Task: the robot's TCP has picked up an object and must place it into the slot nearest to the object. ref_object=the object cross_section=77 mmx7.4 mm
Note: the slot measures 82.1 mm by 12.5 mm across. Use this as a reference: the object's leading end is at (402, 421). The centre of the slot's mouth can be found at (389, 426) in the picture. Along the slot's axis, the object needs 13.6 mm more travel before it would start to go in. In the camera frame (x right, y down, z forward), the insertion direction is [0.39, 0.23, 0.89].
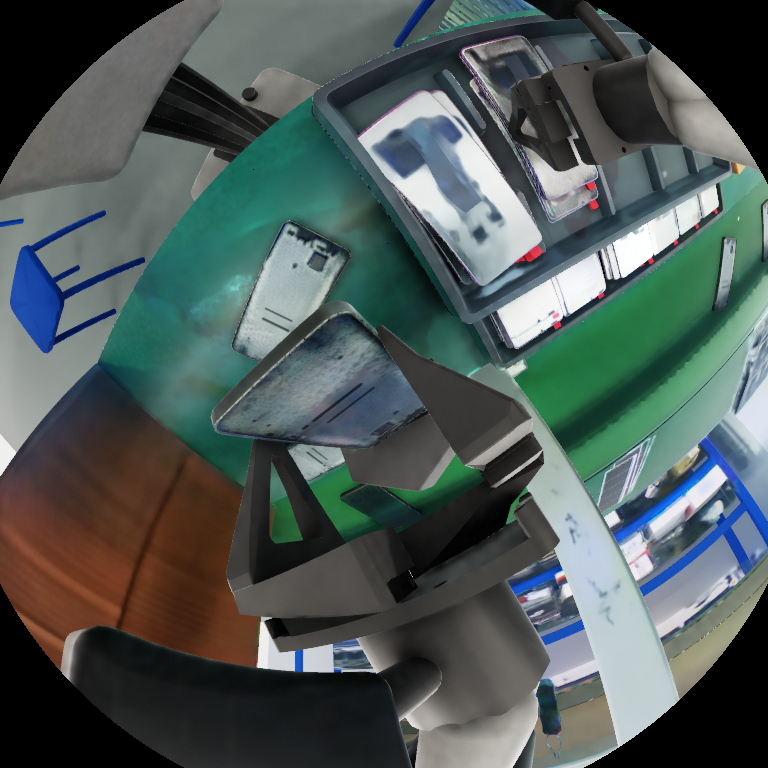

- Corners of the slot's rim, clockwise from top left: (350, 439), (427, 398), (433, 411), (355, 451)
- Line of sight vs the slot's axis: 23°
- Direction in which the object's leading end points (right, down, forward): [0.37, 0.23, 0.90]
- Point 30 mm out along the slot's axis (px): (376, 422)
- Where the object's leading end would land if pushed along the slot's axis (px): (407, 423)
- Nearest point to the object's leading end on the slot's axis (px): (384, 424)
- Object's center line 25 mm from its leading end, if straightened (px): (392, 418)
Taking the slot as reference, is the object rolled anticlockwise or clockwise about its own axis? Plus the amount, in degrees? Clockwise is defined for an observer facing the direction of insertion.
8° anticlockwise
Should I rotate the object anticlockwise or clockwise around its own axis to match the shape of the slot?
Clockwise
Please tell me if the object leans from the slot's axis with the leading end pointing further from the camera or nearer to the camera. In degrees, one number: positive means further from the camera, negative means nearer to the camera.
1
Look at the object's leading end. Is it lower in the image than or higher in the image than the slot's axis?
Higher
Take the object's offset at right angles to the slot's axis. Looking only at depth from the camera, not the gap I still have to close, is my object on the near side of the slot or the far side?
It's on the near side.
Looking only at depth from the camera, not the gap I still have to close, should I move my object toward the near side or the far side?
Toward the far side.
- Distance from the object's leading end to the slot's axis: 17.1 mm
